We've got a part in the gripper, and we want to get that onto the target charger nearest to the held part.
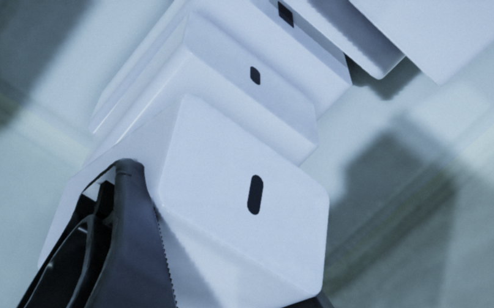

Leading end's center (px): (196, 180)
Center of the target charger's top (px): (196, 164)
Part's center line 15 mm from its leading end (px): (182, 239)
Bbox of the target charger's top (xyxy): [79, 47, 319, 260]
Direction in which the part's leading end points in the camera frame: [0.15, -0.81, 0.57]
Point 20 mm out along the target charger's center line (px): (189, 212)
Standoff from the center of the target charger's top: 14.1 mm

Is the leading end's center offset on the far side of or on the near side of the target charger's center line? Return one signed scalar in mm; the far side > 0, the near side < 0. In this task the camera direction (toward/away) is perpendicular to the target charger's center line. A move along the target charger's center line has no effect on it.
-4.5

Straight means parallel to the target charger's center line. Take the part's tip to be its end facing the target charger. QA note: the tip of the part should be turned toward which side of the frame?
Left

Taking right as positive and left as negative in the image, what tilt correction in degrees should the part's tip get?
-3.9°

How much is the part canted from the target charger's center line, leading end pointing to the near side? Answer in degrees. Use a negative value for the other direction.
22.0

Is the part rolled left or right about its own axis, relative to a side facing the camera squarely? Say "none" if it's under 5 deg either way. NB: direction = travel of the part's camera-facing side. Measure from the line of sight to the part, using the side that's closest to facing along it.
Right

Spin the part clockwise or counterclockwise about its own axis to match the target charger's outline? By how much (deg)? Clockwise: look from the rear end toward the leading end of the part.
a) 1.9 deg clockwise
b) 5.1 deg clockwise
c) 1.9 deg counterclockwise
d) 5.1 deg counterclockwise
d
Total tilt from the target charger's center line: 22.3 deg
